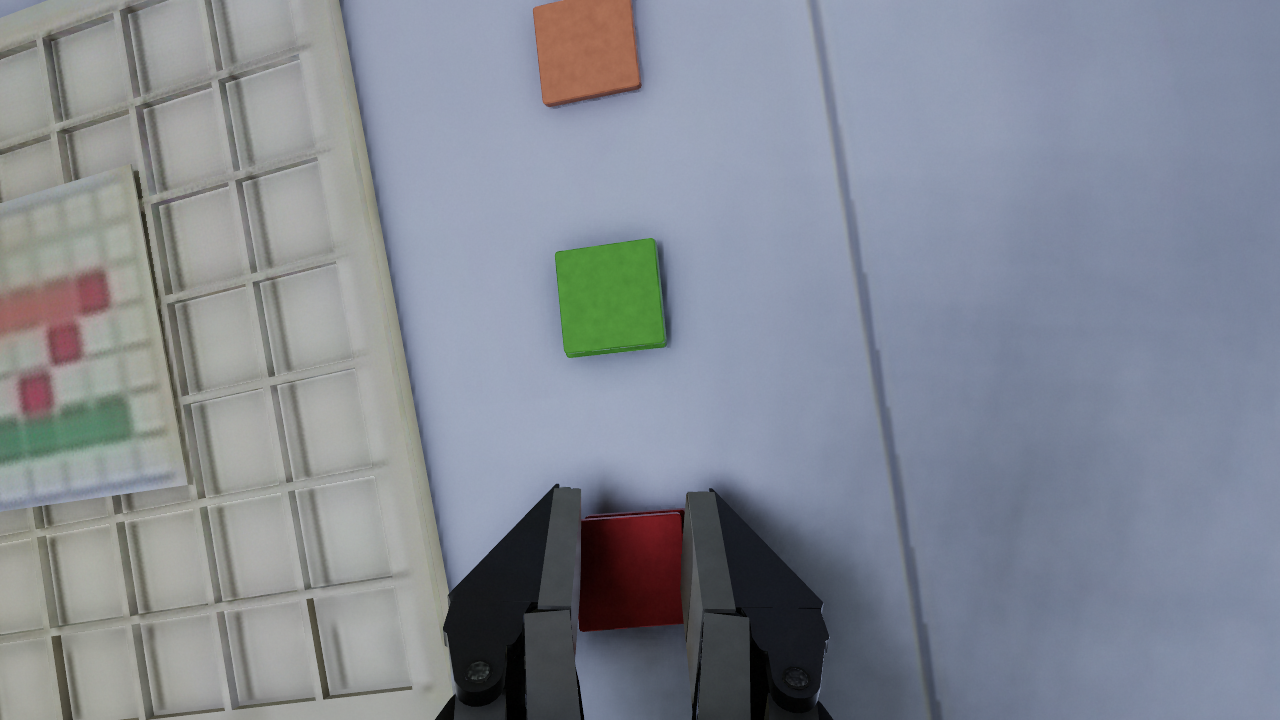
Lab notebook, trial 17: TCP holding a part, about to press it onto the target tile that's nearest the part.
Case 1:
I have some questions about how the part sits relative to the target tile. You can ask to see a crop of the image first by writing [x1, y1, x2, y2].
[540, 460, 750, 670]
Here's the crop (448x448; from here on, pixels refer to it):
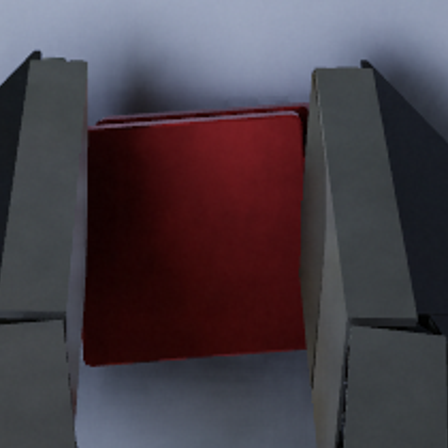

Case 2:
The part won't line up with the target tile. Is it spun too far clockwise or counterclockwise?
It's spun 2° too far clockwise.

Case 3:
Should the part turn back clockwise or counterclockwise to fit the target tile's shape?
counterclockwise

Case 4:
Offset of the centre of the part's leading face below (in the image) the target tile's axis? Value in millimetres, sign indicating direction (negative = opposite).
-0.5

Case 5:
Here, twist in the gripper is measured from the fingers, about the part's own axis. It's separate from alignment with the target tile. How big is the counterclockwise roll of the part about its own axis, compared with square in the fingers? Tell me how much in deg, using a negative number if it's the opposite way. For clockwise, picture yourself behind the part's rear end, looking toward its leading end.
5
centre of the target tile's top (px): (210, 225)
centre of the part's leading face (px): (192, 234)
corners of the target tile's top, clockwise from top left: (92, 120), (309, 104), (334, 334), (115, 343)
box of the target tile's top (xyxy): [92, 104, 334, 343]
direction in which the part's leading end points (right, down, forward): [-0.04, 0.05, 1.00]
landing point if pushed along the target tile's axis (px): (205, 220)
